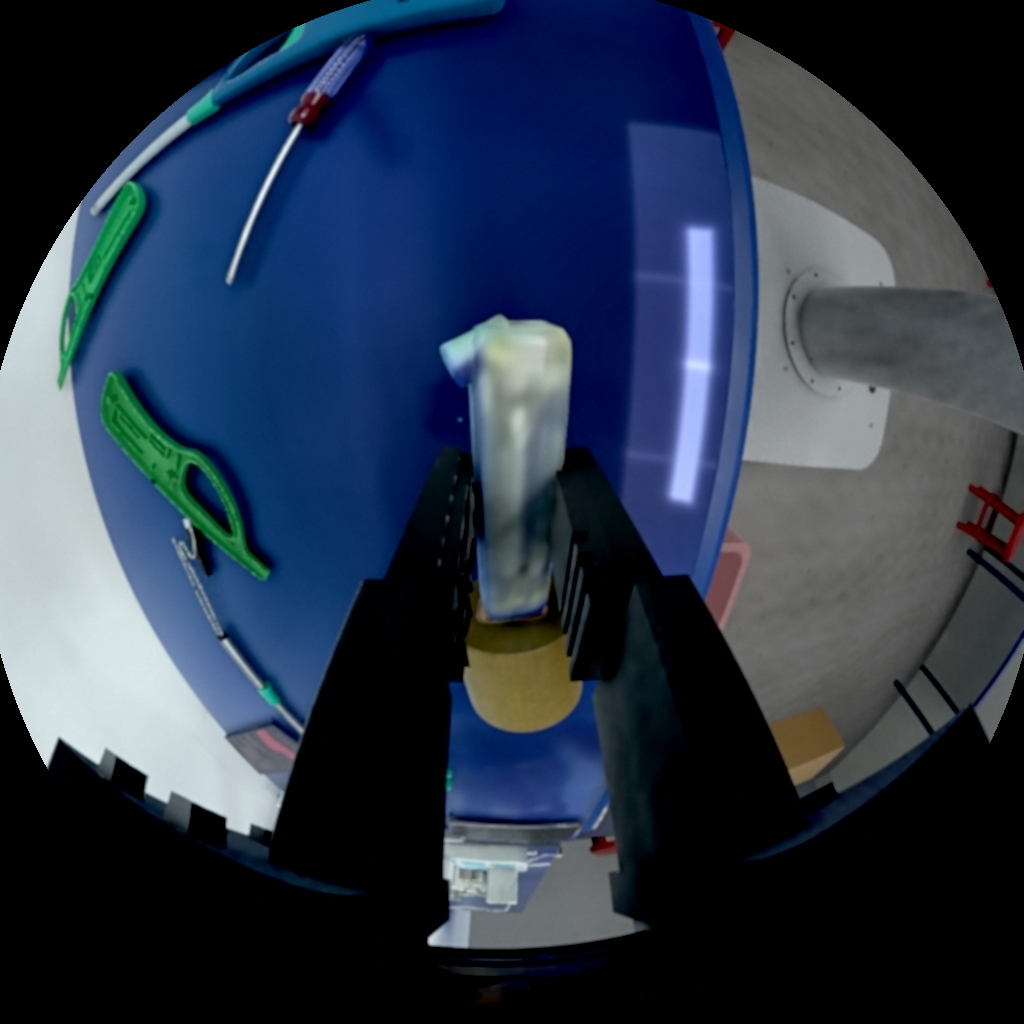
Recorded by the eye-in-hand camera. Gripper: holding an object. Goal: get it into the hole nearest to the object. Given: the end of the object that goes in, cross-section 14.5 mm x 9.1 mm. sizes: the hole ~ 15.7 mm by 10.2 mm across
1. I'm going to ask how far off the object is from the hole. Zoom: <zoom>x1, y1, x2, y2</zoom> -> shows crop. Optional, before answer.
<zoom>360, 370, 690, 700</zoom>
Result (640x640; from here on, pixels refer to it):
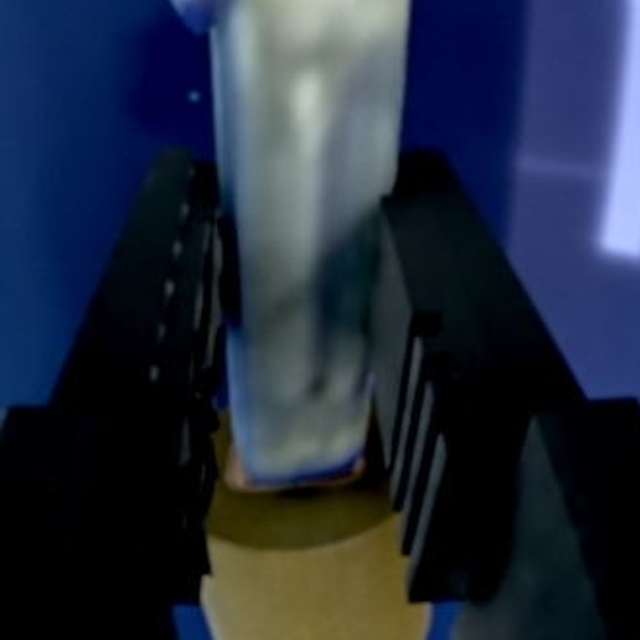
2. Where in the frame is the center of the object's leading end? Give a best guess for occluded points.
x=297, y=461
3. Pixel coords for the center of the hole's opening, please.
x=296, y=457
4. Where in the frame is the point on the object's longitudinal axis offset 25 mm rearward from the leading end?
x=299, y=299
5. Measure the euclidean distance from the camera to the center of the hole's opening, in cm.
9.0 cm
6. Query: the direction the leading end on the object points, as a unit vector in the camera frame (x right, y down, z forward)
[-0.01, 0.80, 0.59]
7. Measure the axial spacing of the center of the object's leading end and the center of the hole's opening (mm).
1.4
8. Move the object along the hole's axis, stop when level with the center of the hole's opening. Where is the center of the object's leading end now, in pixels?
x=298, y=469
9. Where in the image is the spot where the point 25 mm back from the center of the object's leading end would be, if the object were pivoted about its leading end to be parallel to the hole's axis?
x=269, y=274
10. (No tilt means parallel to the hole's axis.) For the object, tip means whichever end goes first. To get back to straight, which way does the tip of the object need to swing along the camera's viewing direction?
Toward the camera
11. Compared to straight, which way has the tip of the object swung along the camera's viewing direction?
Away from the camera
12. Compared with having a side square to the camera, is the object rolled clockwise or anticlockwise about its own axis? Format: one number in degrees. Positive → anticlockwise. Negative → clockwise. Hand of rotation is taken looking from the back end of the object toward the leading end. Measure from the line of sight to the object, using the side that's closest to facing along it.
13
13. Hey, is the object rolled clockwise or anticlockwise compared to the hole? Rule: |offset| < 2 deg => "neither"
Anticlockwise
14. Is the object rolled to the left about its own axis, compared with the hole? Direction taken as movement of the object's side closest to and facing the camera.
No
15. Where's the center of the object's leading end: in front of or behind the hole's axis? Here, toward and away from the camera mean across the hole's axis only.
In front
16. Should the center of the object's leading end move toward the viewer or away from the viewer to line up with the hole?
Away
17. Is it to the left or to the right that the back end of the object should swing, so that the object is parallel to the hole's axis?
Left
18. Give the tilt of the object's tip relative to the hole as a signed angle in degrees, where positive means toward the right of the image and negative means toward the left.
-6°
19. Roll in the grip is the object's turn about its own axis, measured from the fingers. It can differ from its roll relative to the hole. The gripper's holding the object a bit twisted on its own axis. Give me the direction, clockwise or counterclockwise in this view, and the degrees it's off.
Counterclockwise, 10°
